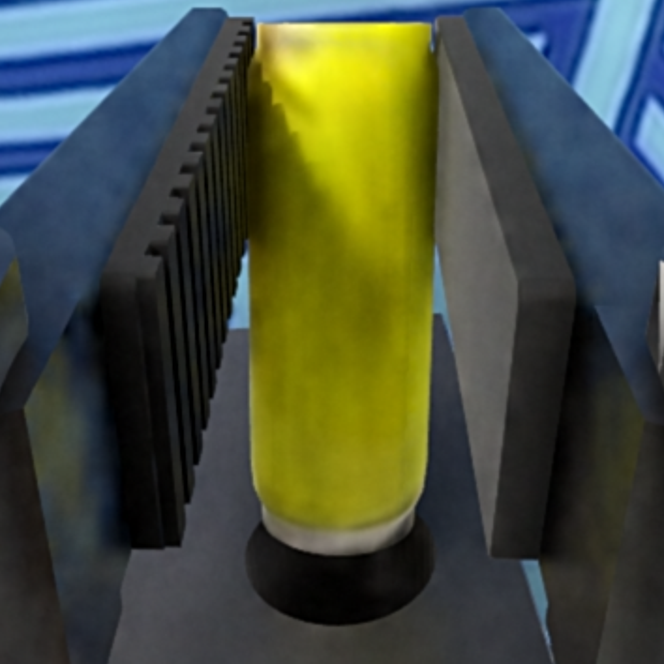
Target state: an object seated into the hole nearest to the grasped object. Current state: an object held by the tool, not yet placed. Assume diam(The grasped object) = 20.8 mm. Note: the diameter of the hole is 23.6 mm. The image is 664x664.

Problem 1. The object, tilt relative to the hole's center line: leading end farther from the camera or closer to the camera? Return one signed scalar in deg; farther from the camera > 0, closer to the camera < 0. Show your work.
If it were straight, the object would be seen about 48° from end-on
It's seen about 61° from end-on
Its back end leans 61 - 48 = 13° farther from the camera, so its leading end points closer to the camera
Answer: -13
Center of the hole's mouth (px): x=339, y=551
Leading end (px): x=337, y=514
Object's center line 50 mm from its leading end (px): x=343, y=93
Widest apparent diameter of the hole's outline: 192 px
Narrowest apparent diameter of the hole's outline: 137 px
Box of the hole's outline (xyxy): [244, 488, 436, 625]
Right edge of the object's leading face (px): x=413, y=515
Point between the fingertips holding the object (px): x=343, y=108
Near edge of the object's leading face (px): x=341, y=555
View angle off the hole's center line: 46°
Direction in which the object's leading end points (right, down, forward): [0.00, 0.96, 0.27]
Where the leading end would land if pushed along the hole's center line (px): x=340, y=549
